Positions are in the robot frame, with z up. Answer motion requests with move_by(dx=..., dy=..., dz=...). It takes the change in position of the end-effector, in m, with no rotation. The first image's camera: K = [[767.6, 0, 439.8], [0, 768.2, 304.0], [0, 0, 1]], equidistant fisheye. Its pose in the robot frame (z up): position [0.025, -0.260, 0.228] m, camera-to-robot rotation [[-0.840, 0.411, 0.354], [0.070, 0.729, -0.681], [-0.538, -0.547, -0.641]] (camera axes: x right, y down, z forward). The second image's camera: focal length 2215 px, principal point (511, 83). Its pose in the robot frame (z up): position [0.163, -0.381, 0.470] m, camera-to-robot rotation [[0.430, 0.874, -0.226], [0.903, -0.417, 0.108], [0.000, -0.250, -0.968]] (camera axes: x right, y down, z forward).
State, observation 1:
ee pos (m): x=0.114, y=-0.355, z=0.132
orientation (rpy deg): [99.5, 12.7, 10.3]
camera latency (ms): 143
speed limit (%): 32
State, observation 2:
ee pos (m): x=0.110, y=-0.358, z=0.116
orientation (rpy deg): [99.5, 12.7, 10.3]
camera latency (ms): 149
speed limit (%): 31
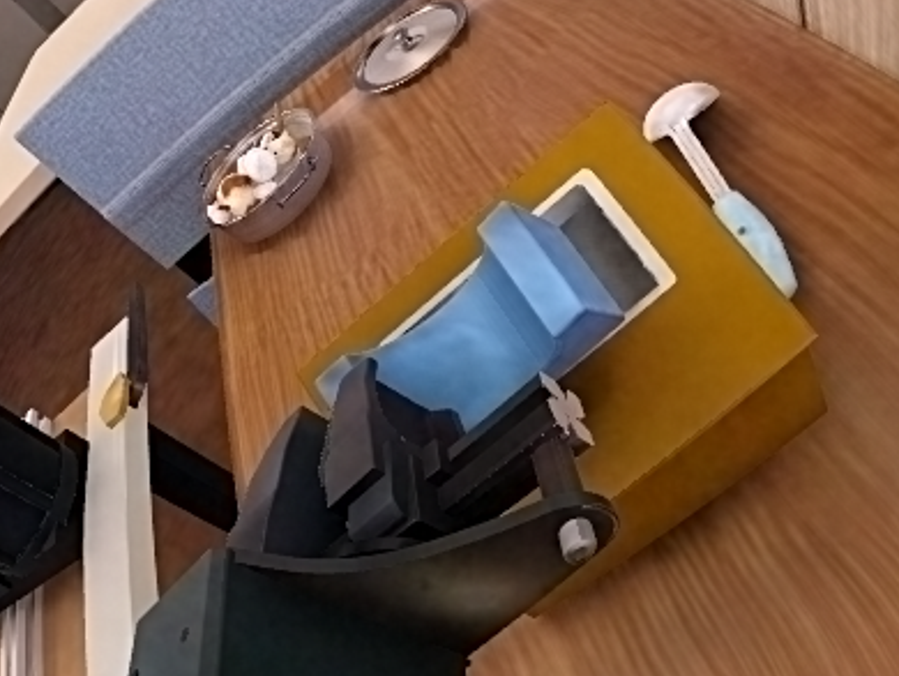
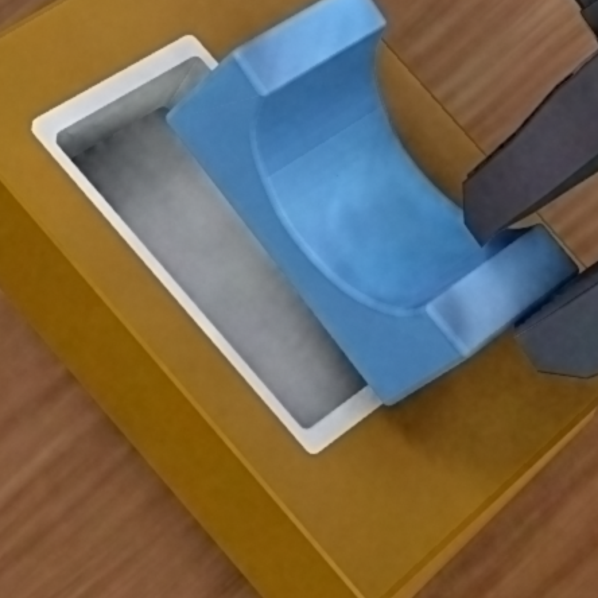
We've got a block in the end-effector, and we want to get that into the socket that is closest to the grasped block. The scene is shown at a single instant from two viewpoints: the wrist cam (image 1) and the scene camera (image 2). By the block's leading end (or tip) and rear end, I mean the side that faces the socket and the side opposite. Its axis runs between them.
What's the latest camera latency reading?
149 ms

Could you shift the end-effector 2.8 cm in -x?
move_by(dx=-0.028, dy=0.000, dz=0.000)

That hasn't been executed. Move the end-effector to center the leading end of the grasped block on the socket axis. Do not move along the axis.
move_by(dx=-0.007, dy=-0.008, dz=0.004)
